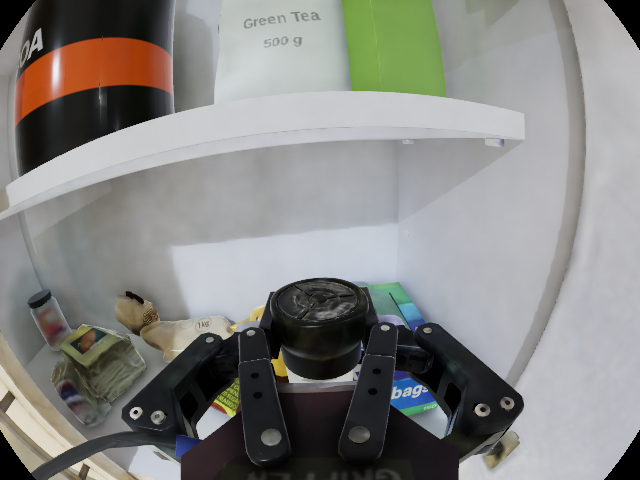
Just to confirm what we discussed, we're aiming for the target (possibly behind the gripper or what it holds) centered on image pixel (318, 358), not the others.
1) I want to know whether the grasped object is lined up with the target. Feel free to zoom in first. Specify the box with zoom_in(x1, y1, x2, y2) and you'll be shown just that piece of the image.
zoom_in(200, 290, 370, 460)
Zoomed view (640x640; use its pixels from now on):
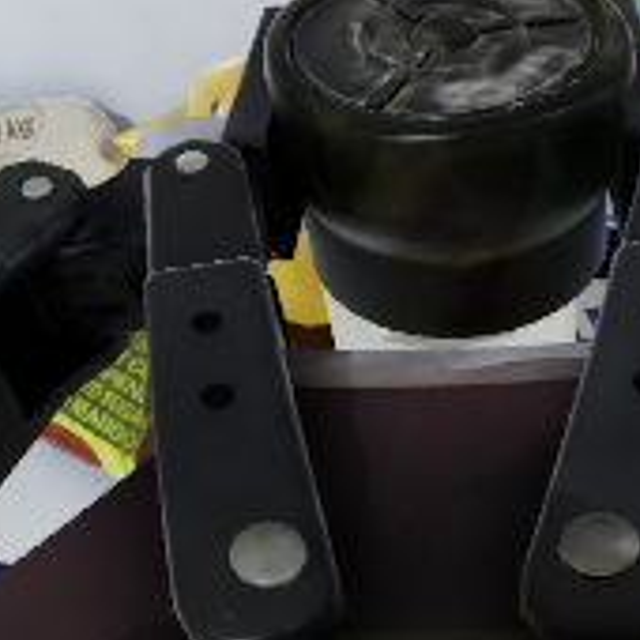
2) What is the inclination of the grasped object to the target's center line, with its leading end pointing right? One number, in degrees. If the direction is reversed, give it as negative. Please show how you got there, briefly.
Leading end at (458, 237)
30 mm back along its center line: (446, 82)
If it were straight, that would be at (443, 89)
The difference has a component of 3.4 px right
At about 7.07 px/mm, that's 3.4 / 7.07 = 0.5 mm
Its upper end leans asin(0.5 / 30) = 1° that way, so its leading end points left
Answer: -1
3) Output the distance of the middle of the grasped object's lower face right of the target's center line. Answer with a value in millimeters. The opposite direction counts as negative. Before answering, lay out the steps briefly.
Leading end at (458, 237), target at (445, 258)
Gap along the axis ≈ 4.3 mm
Pushed straight on, it lands at (459, 255)
Its miss has a component of 14.8 px right
Scale that way ≈ 6.24 px/mm
Offset = 14.8 / 6.24 = 2.4 mm
Answer: 2.4
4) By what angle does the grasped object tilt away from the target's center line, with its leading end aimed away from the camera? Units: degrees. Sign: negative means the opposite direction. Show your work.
Leading end at (458, 237)
30 mm back along its center line: (446, 82)
If it were straight, that would be at (443, 89)
The difference has a component of 7.7 px farther from the camera
At about 4.14 px/mm, that's 7.7 / 4.14 = 1.9 mm
Its upper end leans asin(1.9 / 30) = 4° that way, so its leading end points closer to the camera
Answer: -4
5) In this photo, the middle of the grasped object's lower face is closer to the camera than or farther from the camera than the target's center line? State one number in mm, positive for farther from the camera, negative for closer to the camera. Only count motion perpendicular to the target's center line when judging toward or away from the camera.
0.3
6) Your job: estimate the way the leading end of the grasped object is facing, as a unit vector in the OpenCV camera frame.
[0.06, 0.96, 0.29]
